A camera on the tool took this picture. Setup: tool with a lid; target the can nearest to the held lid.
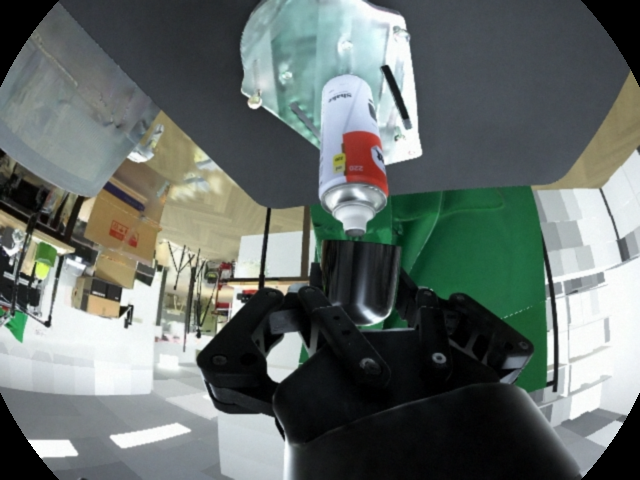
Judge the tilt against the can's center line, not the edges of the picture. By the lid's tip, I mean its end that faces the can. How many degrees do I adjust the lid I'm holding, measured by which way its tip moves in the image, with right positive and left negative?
-7°

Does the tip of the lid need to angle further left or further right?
Further left

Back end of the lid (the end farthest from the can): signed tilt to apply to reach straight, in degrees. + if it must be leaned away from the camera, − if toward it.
-17°

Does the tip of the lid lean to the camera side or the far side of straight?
It leans to the camera side, by 17°.

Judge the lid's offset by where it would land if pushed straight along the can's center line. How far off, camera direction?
6.8 mm too close to the camera.

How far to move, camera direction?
6.8 mm away from the camera.
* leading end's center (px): (362, 243)
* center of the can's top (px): (355, 232)
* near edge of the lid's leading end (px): (360, 241)
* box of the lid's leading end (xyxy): [322, 239, 402, 247]
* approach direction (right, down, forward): [0.02, -0.93, 0.36]
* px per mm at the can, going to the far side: 0.6
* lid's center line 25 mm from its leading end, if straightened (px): (363, 281)
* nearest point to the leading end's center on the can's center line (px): (355, 247)
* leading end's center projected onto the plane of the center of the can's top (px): (361, 228)
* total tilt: 19°
